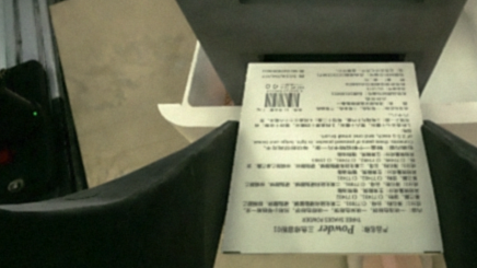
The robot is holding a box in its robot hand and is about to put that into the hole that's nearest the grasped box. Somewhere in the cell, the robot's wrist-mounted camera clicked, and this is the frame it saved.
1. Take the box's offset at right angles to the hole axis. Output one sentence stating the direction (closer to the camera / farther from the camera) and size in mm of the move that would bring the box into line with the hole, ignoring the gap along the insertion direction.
Move it 15 mm farther from the camera.
